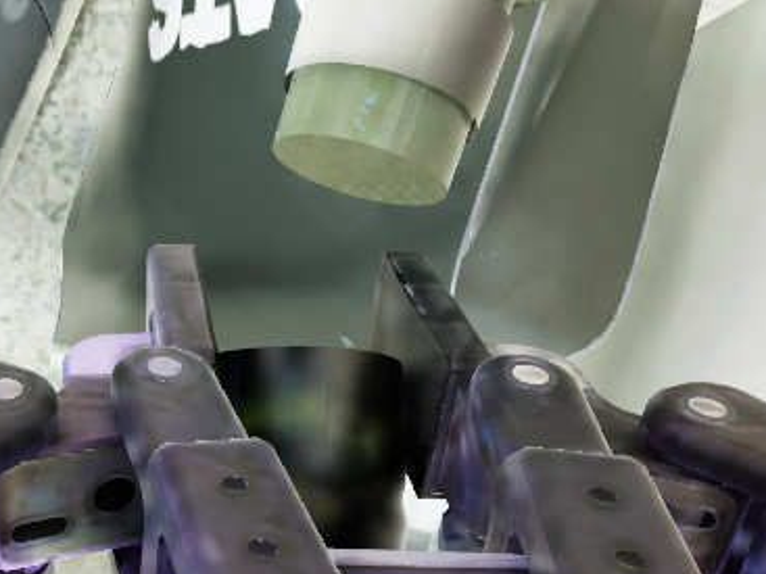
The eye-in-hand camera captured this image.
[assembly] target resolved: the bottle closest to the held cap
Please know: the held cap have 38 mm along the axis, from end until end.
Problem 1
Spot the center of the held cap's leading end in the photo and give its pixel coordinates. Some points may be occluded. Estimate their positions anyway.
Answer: (293, 367)

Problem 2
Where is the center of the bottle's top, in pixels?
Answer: (357, 171)

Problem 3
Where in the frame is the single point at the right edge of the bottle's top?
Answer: (446, 196)

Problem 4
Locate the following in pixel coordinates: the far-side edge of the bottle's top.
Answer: (350, 195)

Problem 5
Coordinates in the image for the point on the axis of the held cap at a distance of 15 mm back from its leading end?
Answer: (295, 471)

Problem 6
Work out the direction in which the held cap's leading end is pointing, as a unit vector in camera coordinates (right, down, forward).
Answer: [0.03, -0.98, 0.22]

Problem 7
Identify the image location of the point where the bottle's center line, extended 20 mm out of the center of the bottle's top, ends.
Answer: (318, 294)

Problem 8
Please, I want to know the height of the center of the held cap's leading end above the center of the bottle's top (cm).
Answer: 3.24 cm

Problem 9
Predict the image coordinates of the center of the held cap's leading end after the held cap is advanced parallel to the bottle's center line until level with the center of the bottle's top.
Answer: (360, 160)

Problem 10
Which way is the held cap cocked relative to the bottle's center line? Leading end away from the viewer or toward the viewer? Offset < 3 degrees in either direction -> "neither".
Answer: away

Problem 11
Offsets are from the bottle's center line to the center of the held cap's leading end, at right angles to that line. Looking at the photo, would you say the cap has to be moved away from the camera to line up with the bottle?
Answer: Yes

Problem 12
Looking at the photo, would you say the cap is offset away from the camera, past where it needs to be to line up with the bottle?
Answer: No

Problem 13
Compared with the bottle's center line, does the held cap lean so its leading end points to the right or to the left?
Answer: left

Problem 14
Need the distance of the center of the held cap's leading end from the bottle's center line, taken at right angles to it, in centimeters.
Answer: 0.54 cm
